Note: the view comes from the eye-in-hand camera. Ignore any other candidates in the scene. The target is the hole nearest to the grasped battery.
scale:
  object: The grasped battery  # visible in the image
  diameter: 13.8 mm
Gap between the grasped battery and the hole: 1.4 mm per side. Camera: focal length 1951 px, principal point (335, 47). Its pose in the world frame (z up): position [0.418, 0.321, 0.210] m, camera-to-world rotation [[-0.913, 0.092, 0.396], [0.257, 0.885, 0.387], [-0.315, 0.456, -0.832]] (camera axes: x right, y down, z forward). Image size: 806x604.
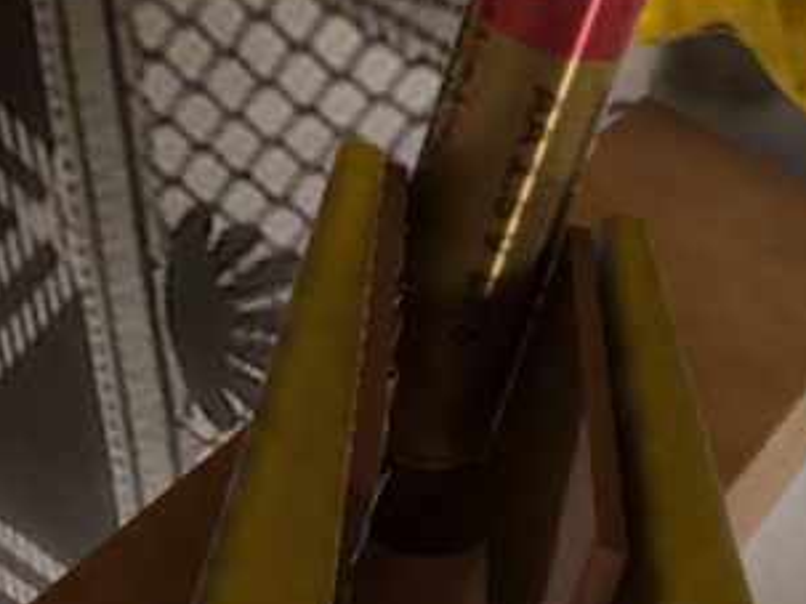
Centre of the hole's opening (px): (410, 485)
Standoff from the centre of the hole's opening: 4.4 mm
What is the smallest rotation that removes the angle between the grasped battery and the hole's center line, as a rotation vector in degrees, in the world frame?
[-8, 4, -1]
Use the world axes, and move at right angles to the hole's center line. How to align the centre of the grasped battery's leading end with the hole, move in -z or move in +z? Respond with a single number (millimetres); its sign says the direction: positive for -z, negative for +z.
-2.7
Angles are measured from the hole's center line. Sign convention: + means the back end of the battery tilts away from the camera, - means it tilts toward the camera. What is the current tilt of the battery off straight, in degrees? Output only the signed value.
+9
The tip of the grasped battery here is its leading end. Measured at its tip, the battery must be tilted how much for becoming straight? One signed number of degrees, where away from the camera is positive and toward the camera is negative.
+9°
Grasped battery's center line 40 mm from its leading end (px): (546, 31)
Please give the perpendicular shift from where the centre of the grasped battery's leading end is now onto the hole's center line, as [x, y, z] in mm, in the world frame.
[-1.6, 0.9, 2.7]
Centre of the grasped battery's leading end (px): (411, 424)
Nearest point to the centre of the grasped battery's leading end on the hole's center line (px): (422, 450)
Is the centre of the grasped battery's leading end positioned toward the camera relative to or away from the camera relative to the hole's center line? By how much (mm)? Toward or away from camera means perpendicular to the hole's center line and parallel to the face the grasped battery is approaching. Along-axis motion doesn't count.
Away, 2.8 mm
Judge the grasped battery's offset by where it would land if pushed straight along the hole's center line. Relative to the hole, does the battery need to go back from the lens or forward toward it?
Forward toward the lens, 2.8 mm.
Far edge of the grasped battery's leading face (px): (426, 385)
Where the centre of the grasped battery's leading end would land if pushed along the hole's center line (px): (399, 458)
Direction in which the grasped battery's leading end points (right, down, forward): [-0.26, 0.88, 0.40]
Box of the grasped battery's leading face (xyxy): [338, 377, 485, 473]
